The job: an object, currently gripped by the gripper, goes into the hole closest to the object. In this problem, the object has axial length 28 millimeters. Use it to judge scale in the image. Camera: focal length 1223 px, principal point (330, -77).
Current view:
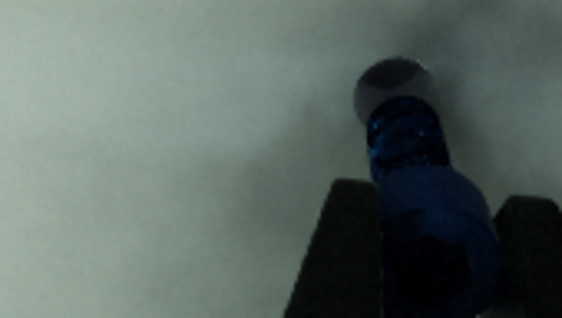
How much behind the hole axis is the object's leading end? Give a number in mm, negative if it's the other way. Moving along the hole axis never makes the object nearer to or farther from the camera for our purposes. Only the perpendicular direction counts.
3.4
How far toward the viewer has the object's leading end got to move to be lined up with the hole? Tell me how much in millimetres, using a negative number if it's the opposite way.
3.4
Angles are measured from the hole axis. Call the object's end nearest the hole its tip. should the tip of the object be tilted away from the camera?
yes
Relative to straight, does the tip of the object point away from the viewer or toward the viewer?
toward
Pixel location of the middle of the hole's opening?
(396, 98)
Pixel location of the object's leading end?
(402, 128)
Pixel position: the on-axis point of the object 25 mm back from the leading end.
(427, 251)
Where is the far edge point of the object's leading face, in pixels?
(410, 161)
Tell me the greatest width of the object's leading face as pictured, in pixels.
75 px
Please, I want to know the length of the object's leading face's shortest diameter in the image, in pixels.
68 px
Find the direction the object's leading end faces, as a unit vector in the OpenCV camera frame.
[-0.03, -0.28, 0.96]
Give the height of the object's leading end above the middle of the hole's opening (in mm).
0.2 mm
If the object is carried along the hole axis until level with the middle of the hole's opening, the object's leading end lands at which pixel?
(402, 127)
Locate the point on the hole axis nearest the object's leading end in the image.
(397, 99)
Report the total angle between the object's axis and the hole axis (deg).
2 degrees
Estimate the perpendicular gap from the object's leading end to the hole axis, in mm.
3.4 mm
